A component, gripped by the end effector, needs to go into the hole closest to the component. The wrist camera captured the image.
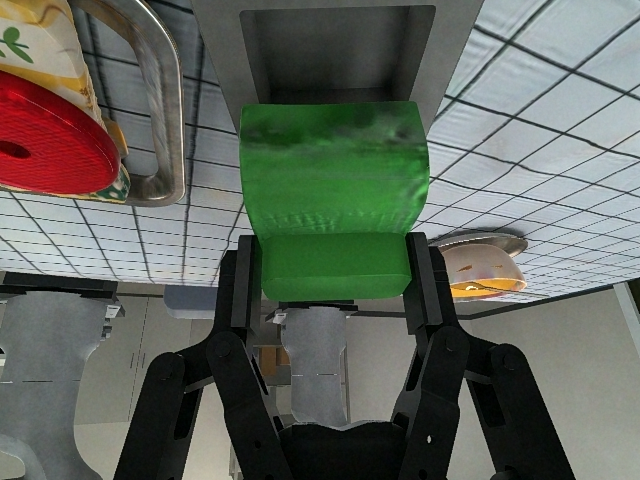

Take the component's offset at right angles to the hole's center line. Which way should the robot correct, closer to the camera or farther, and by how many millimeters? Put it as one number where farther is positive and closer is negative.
-16.9 mm
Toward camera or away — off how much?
16.9 mm away from the camera.
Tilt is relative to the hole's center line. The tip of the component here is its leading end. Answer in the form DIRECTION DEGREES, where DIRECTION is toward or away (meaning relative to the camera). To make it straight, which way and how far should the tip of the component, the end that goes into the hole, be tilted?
toward 6
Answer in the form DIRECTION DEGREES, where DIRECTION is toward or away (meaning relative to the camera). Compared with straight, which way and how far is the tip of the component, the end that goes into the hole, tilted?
away 6
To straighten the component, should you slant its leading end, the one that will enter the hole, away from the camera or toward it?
toward
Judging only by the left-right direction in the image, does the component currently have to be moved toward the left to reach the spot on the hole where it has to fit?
No
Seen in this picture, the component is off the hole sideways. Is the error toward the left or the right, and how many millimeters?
Toward the left, 4.9 mm
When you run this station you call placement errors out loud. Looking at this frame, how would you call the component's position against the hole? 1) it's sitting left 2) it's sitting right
1
